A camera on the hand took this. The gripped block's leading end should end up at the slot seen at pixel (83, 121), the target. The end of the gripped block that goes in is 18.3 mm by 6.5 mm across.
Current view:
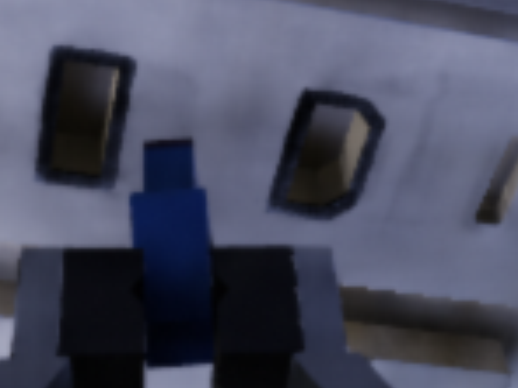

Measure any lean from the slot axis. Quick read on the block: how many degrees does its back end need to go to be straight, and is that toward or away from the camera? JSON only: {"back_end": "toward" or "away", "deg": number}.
{"back_end": "toward", "deg": 9}

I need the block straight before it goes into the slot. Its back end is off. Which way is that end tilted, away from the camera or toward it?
Away from the camera.

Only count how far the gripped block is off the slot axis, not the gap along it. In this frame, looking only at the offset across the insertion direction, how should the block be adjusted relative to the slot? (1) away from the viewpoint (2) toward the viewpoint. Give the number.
2

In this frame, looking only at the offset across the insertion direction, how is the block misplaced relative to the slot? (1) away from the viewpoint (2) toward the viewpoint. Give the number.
1

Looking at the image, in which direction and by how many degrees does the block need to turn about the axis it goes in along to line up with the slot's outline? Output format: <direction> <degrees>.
clockwise 16

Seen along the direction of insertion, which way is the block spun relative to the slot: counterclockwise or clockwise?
It's spun counterclockwise.

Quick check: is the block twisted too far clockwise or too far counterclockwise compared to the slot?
counterclockwise

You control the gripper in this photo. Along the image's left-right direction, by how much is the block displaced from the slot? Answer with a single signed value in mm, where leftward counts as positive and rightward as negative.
-13.1 mm

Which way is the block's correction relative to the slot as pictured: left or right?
Left

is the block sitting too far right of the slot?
yes

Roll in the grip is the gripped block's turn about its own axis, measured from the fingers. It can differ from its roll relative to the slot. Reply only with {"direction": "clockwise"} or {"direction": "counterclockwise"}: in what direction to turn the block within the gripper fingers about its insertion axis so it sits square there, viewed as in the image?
{"direction": "clockwise"}

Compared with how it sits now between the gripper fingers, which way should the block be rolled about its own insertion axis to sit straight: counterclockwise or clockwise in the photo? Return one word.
clockwise

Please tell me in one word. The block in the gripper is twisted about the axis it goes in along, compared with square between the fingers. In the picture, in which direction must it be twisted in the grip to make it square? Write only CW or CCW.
CW
